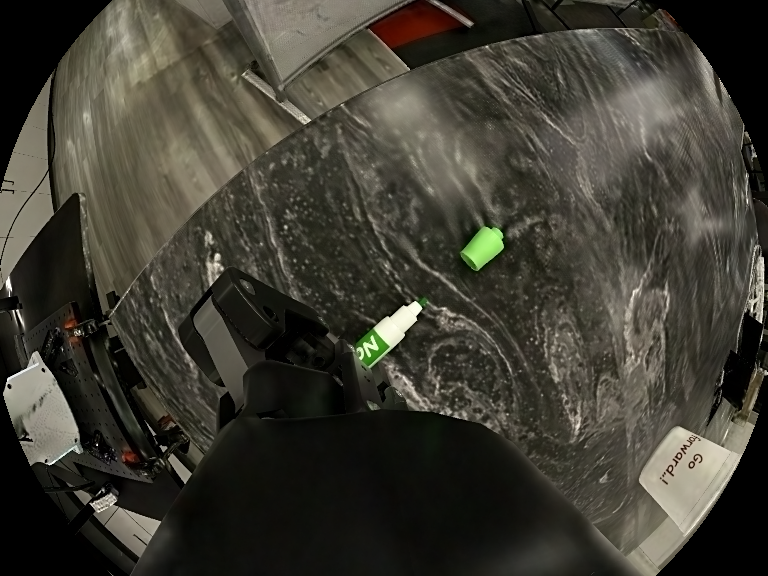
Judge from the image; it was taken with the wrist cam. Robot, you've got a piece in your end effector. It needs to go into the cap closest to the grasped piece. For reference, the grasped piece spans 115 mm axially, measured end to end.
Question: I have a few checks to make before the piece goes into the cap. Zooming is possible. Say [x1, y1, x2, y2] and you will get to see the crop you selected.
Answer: [360, 210, 510, 360]
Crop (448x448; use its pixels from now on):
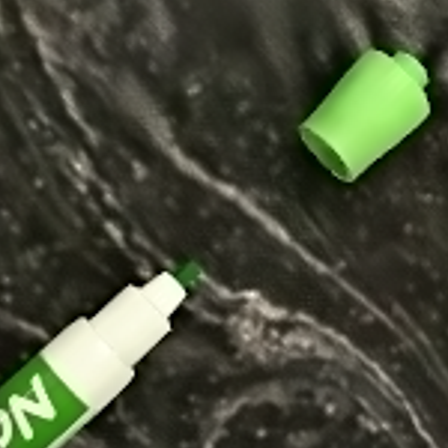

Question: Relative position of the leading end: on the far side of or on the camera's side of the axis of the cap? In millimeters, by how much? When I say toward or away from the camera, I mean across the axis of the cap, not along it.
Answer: Hard to tell from this view: somewhere between 11 mm to the camera's side and 0 mm. I'd look again from closer, or from another side.

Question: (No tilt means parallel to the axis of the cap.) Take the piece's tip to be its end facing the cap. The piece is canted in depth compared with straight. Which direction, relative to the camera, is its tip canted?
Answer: Away from the camera

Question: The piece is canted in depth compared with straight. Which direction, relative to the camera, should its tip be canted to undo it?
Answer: Toward the camera

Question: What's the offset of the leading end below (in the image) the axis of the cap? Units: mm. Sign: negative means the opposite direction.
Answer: -2

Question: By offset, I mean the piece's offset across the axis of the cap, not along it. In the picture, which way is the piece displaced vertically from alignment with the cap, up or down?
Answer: Up

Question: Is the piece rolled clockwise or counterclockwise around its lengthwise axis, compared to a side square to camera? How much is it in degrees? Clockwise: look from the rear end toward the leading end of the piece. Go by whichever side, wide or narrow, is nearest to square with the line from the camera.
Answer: Hard to tell from this view: somewhere between 45.0° clockwise and 6.0° clockwise. A closer look or another angle would help.

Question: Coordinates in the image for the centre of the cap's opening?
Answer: (324, 154)

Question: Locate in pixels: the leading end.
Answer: (195, 266)

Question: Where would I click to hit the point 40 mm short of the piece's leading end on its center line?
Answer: (47, 403)

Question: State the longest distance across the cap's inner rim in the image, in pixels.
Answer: 62 px

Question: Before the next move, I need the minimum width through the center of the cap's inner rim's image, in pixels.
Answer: 16 px

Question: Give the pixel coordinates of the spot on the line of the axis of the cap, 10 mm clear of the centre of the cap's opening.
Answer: (291, 187)

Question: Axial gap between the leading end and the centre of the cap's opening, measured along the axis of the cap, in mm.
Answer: 35 mm

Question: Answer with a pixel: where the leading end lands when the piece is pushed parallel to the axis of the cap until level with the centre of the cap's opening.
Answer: (321, 146)

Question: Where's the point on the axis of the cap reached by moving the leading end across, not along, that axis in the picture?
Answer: (200, 273)
